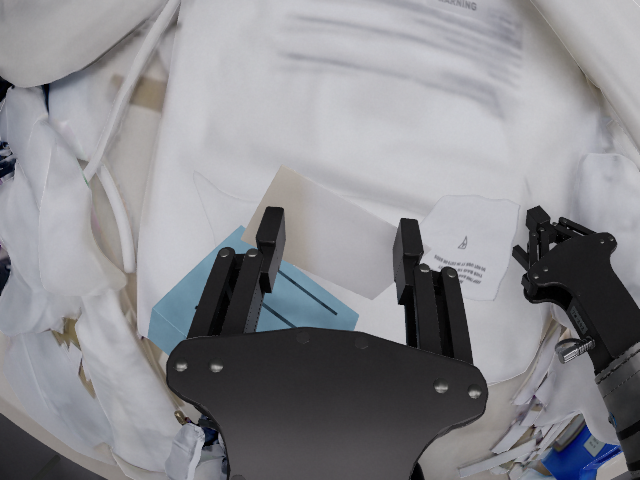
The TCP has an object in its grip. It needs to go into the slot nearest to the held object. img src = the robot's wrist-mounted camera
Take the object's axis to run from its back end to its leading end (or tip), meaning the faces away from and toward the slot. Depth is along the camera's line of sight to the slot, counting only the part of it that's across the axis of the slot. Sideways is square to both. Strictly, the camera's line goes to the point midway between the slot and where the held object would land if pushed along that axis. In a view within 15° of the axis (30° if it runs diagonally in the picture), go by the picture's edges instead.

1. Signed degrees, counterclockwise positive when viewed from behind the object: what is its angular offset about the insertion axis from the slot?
+17
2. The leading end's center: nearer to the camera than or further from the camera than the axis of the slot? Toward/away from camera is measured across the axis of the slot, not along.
Nearer
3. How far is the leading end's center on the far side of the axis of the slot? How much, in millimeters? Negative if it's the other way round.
-6.7
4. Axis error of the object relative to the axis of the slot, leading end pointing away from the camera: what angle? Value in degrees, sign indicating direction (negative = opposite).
1
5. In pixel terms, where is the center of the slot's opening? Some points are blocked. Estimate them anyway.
[273, 312]
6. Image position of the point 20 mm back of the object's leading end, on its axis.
[332, 247]
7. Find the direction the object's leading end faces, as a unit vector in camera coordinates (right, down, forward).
[-0.50, 0.61, 0.61]
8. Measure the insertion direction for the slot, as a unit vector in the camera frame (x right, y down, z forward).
[-0.51, 0.61, 0.61]
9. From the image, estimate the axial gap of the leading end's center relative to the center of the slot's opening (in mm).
52.1
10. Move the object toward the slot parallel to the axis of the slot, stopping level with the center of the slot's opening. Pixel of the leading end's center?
[268, 319]
